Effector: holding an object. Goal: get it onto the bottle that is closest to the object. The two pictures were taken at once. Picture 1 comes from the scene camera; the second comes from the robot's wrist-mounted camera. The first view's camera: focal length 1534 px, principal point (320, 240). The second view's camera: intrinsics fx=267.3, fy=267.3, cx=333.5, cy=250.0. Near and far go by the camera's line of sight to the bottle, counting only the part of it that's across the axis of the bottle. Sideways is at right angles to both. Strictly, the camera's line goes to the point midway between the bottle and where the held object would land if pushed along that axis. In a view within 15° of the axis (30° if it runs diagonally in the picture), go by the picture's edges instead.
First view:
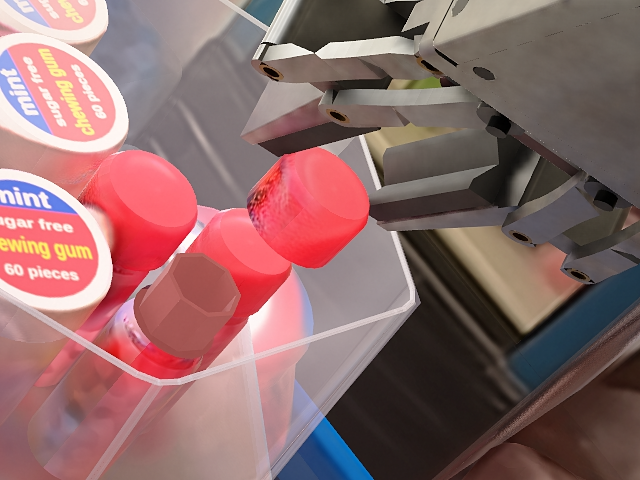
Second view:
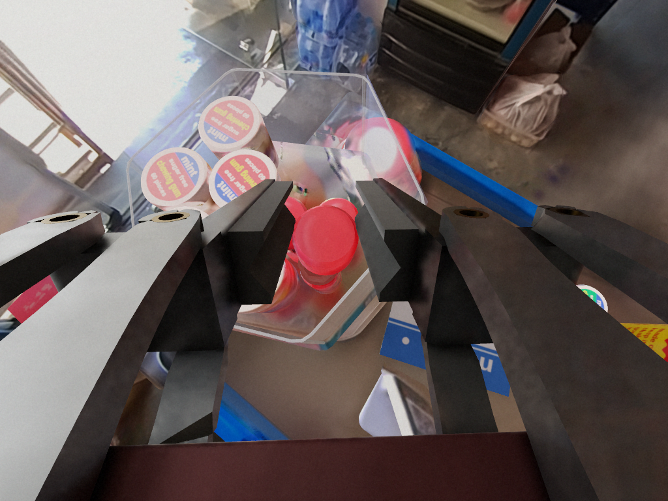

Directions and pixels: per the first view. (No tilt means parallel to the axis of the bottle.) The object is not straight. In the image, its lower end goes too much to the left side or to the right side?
left
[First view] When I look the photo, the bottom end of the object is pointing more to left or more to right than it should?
left
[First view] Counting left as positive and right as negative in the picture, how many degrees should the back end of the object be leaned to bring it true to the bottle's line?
3°
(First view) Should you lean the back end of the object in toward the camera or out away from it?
toward
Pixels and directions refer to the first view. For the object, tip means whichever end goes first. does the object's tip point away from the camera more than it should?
no
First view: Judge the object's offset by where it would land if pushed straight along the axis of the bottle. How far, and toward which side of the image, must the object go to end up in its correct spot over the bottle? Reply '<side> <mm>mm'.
left 7mm
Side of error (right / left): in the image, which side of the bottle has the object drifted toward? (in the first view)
Right
